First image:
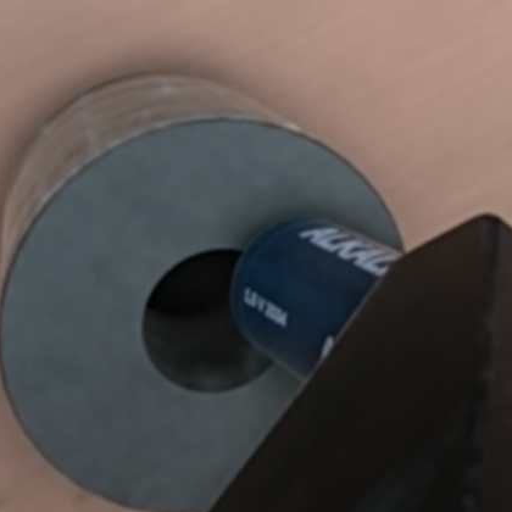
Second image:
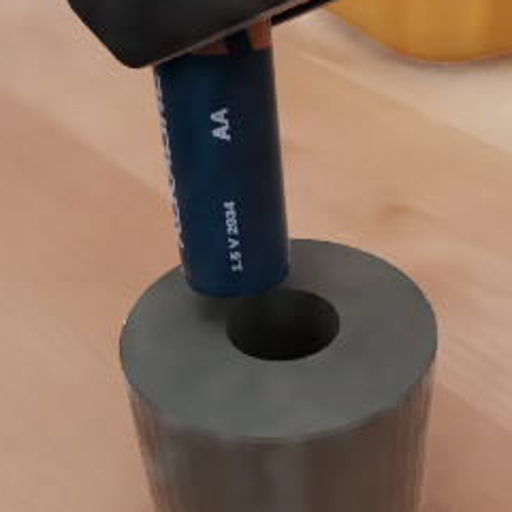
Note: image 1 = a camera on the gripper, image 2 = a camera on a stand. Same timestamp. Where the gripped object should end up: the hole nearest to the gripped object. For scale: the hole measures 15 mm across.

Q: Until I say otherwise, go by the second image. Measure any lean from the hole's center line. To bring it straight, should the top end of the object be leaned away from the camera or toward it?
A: Lean it 12 degrees toward the camera.
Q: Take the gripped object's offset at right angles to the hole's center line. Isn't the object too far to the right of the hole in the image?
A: No
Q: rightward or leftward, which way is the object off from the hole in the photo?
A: leftward
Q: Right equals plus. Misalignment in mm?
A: -5.3 mm
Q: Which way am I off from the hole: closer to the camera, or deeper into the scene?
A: Deeper into the scene.
